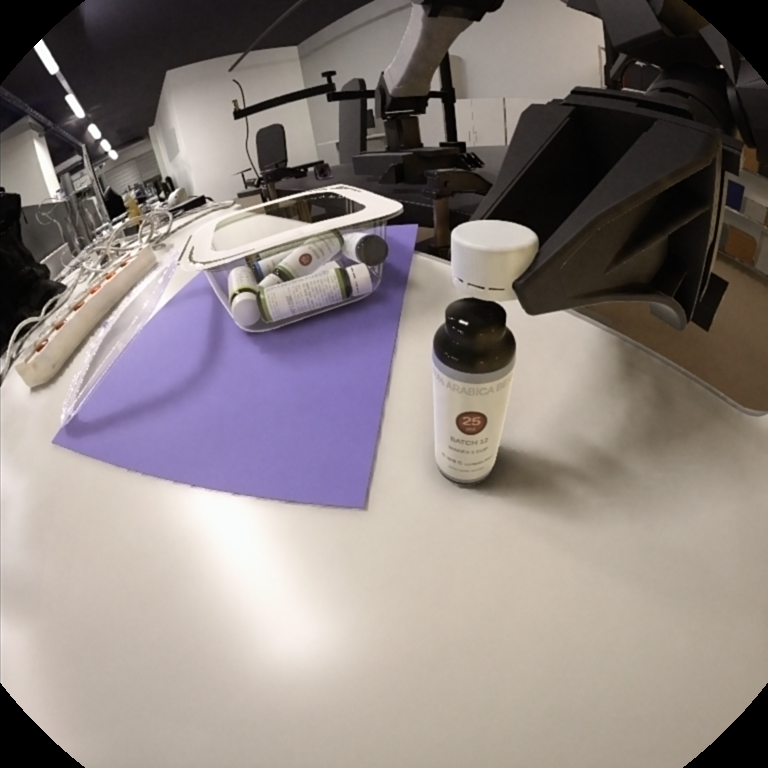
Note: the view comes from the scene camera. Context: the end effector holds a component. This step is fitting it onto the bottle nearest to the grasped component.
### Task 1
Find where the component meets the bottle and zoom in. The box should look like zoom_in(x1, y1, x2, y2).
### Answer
zoom_in(410, 230, 570, 390)
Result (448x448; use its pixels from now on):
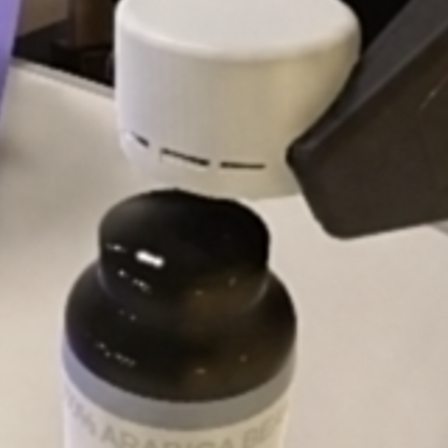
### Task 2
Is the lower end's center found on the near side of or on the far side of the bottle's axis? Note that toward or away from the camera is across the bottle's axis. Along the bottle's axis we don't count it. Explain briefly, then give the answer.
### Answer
Lower end at (233, 143), bottle at (184, 231)
Gap along the axis ≈ 7.0 mm
Pushed straight on, it lands at (229, 208)
Its miss has a component of 26.5 px to the far side
Scale that way ≈ 5.5 px/mm
Offset = 26.5 / 5.5 = 4.8 mm
So: far side
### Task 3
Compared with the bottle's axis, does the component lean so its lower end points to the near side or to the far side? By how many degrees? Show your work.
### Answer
If it were straight, the component would be seen about 63° from end-on
It's seen about 63° from end-on
Its top leans 63 - 63 = 0°
So: 0°
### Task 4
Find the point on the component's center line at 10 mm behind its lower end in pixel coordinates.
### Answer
(236, 42)
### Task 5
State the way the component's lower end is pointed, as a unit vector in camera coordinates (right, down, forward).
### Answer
[0.14, 0.71, 0.69]
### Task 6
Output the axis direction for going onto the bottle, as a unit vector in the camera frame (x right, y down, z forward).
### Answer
[0.13, 0.72, 0.69]
